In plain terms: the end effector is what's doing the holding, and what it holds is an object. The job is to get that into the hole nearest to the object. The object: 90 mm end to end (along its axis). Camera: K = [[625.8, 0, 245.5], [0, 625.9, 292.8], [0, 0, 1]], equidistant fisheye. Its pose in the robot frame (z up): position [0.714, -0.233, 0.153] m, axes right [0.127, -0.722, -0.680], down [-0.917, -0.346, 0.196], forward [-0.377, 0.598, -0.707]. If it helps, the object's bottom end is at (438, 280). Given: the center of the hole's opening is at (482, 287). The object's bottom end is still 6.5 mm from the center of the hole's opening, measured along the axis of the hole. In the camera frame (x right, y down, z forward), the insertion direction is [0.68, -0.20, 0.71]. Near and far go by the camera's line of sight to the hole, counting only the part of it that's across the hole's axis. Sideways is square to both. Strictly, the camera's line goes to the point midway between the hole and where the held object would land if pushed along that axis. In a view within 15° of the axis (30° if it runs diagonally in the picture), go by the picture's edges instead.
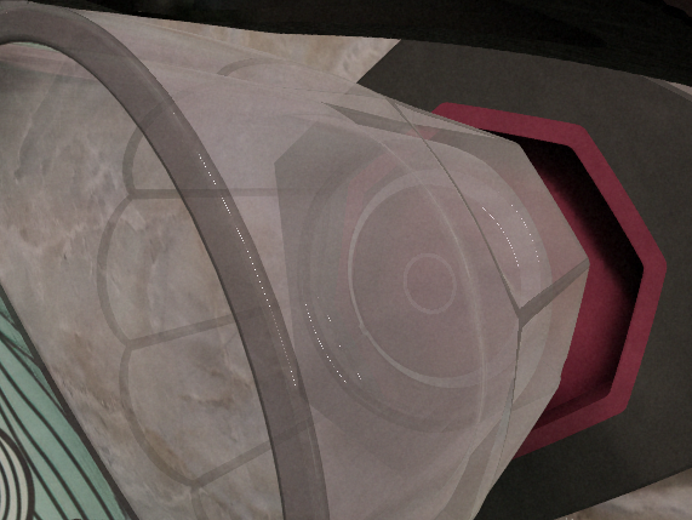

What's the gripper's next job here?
Swing the object's tail end 2° down in the image, pivoting on its leading end. Shift the object 5.2 mm down in the image and 5.7 mm towards the camera. Then slide it straight in.

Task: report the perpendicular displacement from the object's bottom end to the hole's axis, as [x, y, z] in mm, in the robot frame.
[0.0, -7.7, 0.0]

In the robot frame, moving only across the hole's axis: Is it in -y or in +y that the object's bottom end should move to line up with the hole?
-y

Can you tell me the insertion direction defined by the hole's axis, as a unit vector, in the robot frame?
[0.00, 0.00, -1.00]

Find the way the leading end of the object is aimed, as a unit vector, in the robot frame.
[-0.01, -0.04, -1.00]

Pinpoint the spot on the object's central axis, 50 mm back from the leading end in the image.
(274, 335)

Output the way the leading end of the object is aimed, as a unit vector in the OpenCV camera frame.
[0.71, -0.17, 0.68]

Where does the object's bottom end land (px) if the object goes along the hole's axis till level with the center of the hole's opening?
(451, 275)

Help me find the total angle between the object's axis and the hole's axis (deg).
2°

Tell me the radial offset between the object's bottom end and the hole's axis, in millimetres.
7.7 mm
